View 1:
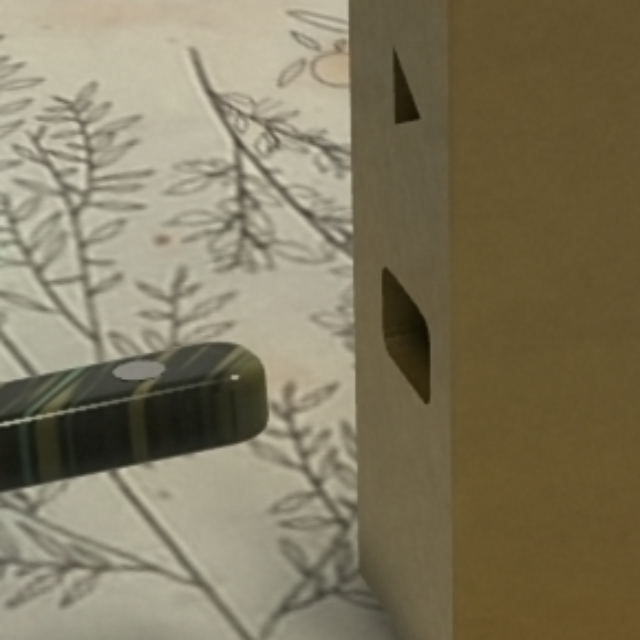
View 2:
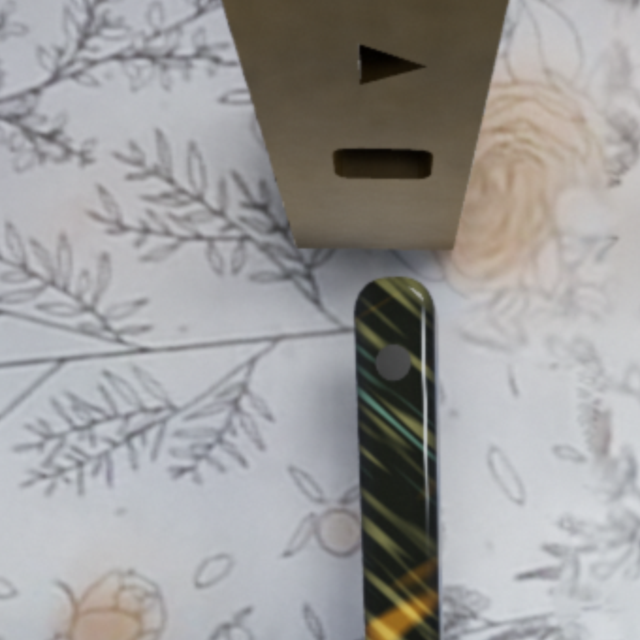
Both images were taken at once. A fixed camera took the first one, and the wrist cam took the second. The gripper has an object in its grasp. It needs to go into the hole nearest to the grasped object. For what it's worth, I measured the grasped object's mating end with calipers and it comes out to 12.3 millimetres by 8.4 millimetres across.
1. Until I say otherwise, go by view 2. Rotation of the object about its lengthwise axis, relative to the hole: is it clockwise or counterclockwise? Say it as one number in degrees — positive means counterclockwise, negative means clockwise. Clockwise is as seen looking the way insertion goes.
10

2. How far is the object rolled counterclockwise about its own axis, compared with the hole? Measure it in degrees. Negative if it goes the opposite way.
10

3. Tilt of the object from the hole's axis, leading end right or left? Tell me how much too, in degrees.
Left, 1 deg

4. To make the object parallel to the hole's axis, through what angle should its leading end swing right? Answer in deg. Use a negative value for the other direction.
1

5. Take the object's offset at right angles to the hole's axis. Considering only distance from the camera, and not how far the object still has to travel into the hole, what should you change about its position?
Move it closer to the camera

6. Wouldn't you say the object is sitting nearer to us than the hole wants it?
No
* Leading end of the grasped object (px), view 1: [261, 384]
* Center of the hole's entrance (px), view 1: [406, 334]
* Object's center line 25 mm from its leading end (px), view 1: [31, 430]
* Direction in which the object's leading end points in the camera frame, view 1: [0.91, -0.19, 0.38]
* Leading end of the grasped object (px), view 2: [395, 281]
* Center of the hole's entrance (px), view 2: [383, 164]
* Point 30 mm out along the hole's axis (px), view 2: [385, 367]
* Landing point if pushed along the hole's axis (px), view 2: [394, 168]
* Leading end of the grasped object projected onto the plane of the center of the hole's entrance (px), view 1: [411, 355]

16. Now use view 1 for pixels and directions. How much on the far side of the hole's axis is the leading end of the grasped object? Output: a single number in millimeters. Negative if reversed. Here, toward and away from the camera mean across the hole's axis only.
-1

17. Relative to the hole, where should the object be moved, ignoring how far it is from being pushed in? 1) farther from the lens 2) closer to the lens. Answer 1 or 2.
1
